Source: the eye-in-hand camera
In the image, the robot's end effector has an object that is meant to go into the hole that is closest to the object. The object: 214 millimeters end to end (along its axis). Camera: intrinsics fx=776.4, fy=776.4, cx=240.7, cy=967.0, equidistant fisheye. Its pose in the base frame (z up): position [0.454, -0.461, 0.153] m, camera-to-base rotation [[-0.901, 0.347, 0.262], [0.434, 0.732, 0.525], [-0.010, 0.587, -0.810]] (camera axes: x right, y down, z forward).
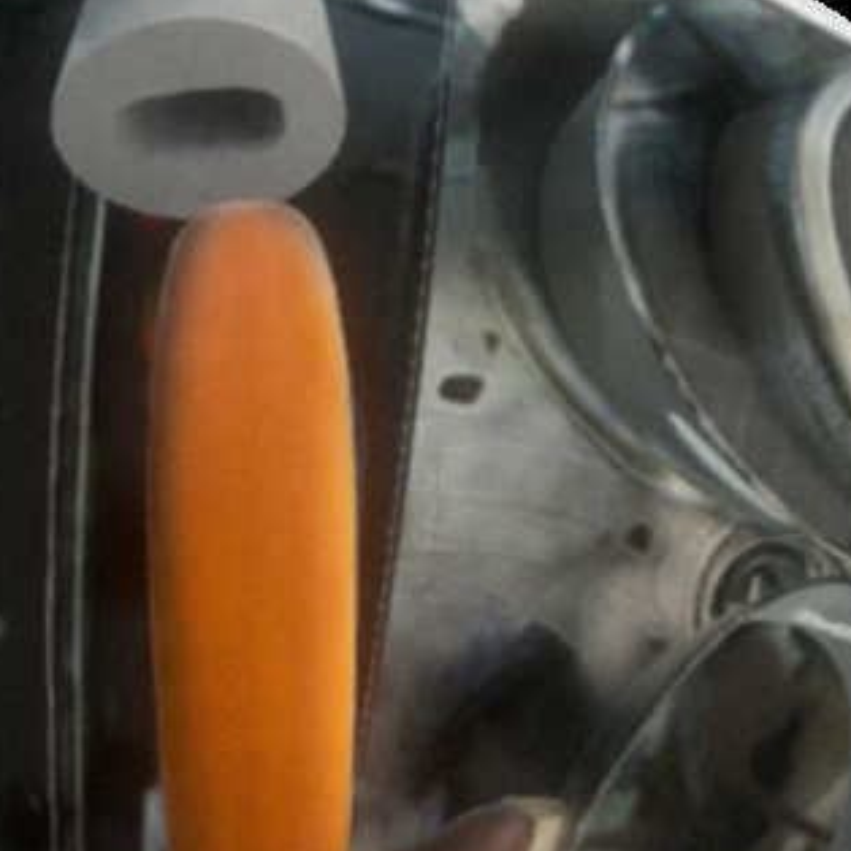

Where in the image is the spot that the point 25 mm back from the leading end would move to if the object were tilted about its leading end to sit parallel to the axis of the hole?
[250, 404]
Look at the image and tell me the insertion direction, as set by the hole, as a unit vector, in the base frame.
[-0.36, -0.77, -0.53]
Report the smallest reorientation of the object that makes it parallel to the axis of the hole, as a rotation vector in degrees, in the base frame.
[15, -7, 0]
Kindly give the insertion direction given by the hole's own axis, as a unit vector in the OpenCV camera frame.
[-0.01, -1.00, -0.07]
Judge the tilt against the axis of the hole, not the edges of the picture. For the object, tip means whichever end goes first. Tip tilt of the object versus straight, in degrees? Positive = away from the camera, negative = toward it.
-16.3°
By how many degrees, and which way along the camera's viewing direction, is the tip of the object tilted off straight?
16.3° toward the camera
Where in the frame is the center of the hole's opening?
[197, 126]
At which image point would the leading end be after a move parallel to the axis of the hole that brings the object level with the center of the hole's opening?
[244, 126]
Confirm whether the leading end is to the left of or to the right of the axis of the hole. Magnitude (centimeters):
0.5 cm right
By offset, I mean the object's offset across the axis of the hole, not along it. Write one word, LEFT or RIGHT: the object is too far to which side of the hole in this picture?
RIGHT
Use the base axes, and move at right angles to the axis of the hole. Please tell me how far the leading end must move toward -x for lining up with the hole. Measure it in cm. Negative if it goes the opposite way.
-0.4
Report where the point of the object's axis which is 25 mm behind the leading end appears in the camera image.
[253, 443]
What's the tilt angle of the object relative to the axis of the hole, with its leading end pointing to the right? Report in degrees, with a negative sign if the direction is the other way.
-1.1
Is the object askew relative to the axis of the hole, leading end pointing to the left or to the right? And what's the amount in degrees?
1.1 degrees left
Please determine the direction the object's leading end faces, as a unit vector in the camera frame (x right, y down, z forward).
[-0.02, -0.94, -0.34]
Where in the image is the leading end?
[246, 214]
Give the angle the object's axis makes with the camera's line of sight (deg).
54.6
